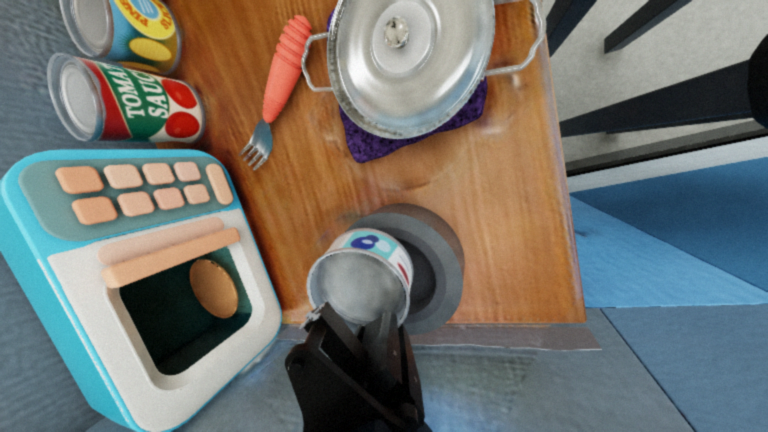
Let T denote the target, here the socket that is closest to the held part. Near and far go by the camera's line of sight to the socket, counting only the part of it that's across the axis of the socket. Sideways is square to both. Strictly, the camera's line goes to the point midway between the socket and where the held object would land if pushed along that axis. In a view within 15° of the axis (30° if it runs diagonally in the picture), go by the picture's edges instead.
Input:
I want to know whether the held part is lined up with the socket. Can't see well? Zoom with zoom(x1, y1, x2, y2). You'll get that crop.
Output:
zoom(320, 200, 500, 380)
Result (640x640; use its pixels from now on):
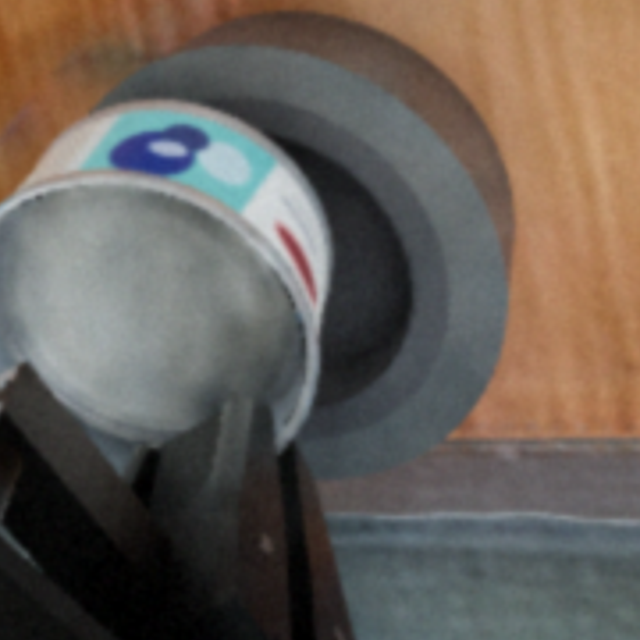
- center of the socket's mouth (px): [257, 275]
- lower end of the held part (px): [174, 244]
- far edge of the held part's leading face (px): [102, 344]
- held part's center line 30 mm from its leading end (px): [131, 336]
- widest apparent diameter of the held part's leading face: 316 px
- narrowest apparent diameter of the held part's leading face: 264 px
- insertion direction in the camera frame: [0.35, -0.25, 0.90]
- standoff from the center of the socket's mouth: 14 mm
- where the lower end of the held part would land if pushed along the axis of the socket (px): [199, 216]
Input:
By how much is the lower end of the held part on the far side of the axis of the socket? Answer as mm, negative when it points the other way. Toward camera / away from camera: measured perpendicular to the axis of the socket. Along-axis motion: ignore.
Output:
-3
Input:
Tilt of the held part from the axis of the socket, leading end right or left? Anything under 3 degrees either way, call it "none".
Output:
left
